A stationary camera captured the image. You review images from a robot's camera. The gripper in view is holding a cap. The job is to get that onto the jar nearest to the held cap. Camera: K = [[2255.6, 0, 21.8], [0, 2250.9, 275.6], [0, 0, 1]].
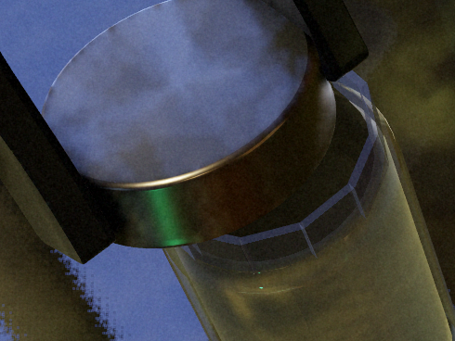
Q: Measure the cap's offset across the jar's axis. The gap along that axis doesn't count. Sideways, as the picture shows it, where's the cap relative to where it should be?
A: Too far left
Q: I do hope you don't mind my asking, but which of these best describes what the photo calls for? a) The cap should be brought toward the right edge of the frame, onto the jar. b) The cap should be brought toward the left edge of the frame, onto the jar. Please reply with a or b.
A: a
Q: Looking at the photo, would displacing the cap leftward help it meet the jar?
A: No
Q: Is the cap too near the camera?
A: Yes
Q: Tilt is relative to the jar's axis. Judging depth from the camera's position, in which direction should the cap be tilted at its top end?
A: Toward the camera's position
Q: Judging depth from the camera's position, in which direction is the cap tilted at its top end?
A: Away from the camera's position
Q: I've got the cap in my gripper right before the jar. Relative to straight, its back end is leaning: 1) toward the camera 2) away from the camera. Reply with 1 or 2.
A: 2
